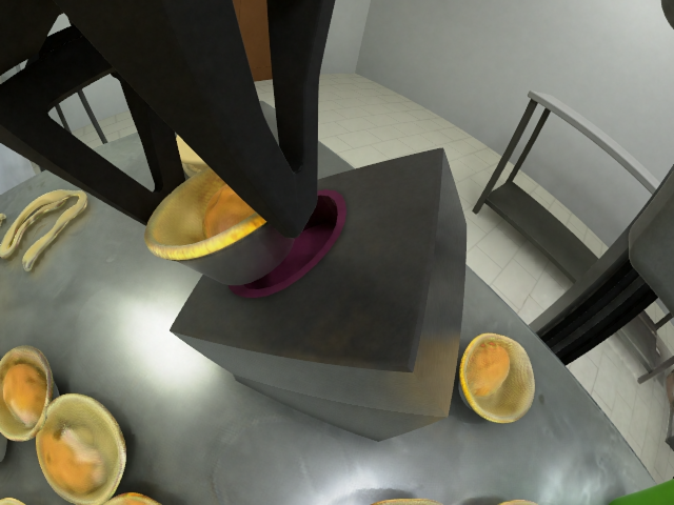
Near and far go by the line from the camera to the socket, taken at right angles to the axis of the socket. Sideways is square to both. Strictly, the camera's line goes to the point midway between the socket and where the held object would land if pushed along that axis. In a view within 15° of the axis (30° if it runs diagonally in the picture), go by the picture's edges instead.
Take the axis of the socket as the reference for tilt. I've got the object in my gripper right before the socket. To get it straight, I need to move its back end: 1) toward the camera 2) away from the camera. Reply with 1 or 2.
2
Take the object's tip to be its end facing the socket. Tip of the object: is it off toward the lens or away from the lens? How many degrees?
Away from the lens, 8°
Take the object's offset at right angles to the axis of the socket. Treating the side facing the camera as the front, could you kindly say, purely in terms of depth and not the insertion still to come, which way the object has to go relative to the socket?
Toward the back
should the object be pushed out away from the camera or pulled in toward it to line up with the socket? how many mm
pushed out away from the camera, 4 mm
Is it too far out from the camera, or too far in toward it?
Too far in toward the camera, 4 mm.
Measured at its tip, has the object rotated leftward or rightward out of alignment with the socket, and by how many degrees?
Leftward, 10°
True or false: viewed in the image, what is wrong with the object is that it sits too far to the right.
False
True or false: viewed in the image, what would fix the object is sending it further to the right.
True
